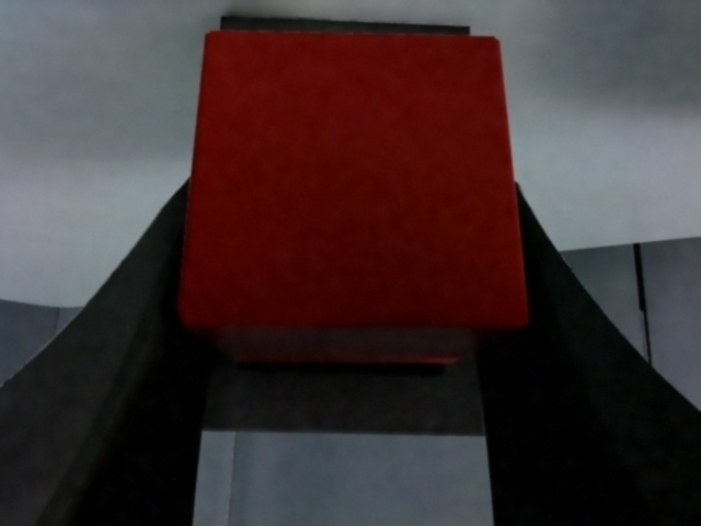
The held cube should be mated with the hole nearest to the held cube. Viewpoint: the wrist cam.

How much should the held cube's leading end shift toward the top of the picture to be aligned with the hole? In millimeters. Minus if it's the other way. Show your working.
Leading end at [345, 259], hole at [342, 270]
Gap along the axis ≈ 8.6 mm
Pushed straight in, it lands at [345, 267]
Its miss has a component of 2.9 px toward the top of the picture
Scale that way ≈ 3.79 px/mm
Offset = 2.9 / 3.79 = 0.8 mm
Answer: -0.8
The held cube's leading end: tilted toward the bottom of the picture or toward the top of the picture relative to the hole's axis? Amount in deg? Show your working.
Leading end at [345, 259]
30 mm back along its center line: [349, 210]
If it were straight, that would be at [350, 220]
The difference has a component of 10.1 px toward the top of the picture
At about 5.08 px/mm, that's 10.1 / 5.08 = 2.0 mm
Its rear end leans asin(2.0 / 30) = 4° that way, so its leading end points toward the bottom of the picture
Answer: Down, 4 degrees
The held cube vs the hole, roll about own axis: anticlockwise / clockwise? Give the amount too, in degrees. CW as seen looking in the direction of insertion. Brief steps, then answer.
Across its leading end, its midline runs from [242, 258] to [448, 260]
Matched to the hole, that would run from [243, 256] to [448, 262]
So it's rolled about 1° anticlockwise
Answer: Anticlockwise, 1 degree
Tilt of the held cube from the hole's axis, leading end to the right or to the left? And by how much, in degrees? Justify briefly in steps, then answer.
Leading end at [345, 259]
30 mm back along its center line: [349, 210]
If it were straight, that would be at [350, 220]
The difference has a component of 1.2 px to the left
At about 5.34 px/mm, that's 1.2 / 5.34 = 0.2 mm
Its rear end leans asin(0.2 / 30) = 0° that way
Answer: 0 degrees
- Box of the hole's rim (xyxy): [235, 173, 444, 375]
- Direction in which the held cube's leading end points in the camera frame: [-0.03, 0.30, 0.95]
